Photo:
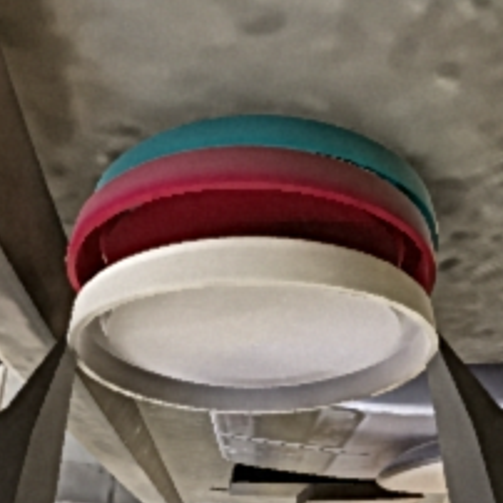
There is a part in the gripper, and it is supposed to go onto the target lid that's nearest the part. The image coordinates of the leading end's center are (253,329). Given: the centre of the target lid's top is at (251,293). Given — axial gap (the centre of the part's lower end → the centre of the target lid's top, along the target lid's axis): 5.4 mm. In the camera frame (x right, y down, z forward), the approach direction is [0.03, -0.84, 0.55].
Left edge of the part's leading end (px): (80,325)
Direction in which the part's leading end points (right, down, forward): [0.00, -0.83, 0.56]
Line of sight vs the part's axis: 66.7°
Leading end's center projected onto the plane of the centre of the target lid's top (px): (253,307)
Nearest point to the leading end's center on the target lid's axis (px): (250,315)

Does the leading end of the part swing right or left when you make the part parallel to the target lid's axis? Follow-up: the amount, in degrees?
1.5° right

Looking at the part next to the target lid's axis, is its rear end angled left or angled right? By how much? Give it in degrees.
1.5° right

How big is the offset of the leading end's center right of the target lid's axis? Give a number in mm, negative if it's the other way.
0.7

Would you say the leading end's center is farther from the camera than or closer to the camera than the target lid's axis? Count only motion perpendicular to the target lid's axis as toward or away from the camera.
Farther

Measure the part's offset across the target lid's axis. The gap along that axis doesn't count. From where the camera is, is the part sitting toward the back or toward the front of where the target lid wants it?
back
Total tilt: 1.6°
